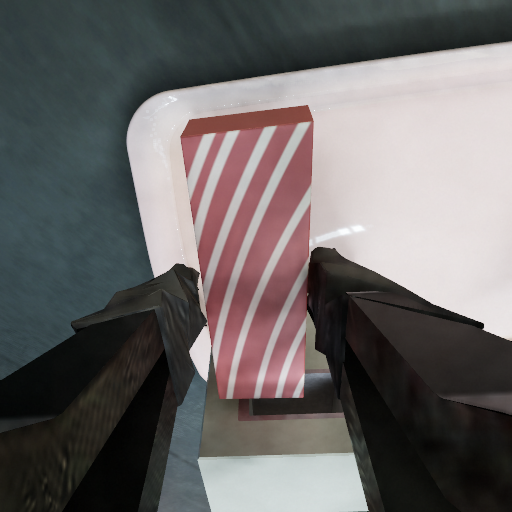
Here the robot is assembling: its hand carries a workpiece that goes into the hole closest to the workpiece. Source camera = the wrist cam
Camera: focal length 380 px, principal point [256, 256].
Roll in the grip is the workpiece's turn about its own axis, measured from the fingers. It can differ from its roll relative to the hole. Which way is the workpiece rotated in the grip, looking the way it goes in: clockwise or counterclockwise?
clockwise
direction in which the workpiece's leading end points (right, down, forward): [0.05, 0.84, 0.54]
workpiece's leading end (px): [261, 382]
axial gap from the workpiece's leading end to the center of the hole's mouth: 2.2 mm
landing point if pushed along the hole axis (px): [261, 387]

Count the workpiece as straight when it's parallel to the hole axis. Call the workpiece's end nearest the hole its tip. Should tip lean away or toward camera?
away
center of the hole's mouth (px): [294, 393]

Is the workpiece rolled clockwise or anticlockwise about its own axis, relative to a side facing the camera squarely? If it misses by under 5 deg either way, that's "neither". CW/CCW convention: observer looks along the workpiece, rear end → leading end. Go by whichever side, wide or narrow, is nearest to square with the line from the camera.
neither

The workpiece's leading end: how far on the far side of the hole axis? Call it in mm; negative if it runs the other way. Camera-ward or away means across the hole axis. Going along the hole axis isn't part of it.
2.1

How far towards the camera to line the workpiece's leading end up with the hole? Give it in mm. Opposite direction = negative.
2.1
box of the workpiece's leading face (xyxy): [219, 367, 303, 399]
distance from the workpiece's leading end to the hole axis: 10.1 mm
